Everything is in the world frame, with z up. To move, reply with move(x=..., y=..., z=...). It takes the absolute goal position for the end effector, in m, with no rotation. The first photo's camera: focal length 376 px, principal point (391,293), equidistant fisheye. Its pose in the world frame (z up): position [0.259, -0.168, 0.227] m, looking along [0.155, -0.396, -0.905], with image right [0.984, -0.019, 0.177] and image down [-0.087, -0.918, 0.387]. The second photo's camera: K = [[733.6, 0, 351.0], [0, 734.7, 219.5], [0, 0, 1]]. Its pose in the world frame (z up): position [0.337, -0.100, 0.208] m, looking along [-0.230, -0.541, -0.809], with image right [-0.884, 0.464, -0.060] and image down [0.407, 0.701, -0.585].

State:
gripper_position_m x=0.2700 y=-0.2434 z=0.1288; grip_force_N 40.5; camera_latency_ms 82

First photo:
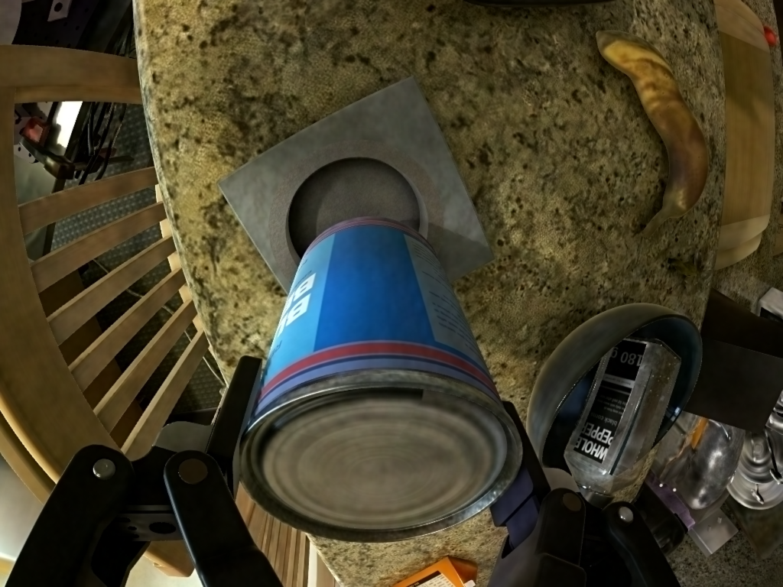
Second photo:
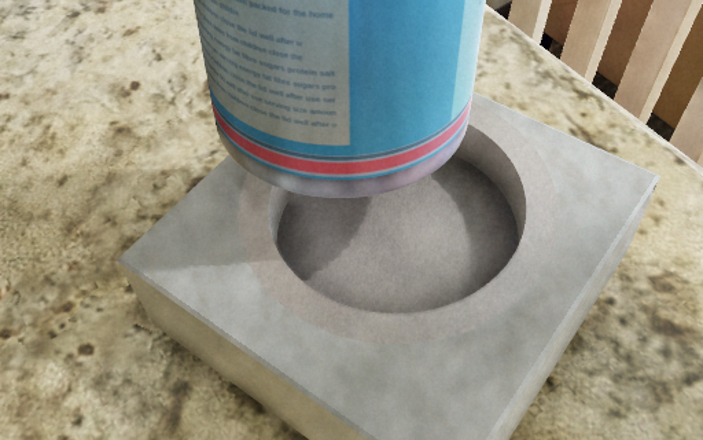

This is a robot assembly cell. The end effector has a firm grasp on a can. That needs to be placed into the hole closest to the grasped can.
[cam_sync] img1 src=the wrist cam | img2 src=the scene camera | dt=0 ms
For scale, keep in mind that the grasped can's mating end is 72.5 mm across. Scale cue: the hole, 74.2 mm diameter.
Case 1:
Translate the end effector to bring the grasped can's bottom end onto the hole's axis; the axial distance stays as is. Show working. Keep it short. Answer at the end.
Now at x=0.2700 y=-0.2434 z=0.1288
Move by x=-0.0034 y=0.0250 z=0.0000
x: 0.2700 - 0.0034 = 0.2666
y: -0.2434 + 0.0250 = -0.2184
z: 0.1288 + 0.0000 = 0.1288
=> move(x=0.2666, y=-0.2184, z=0.1288)
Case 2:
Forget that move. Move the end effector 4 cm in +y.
move(x=0.2700, y=-0.2034, z=0.1288)
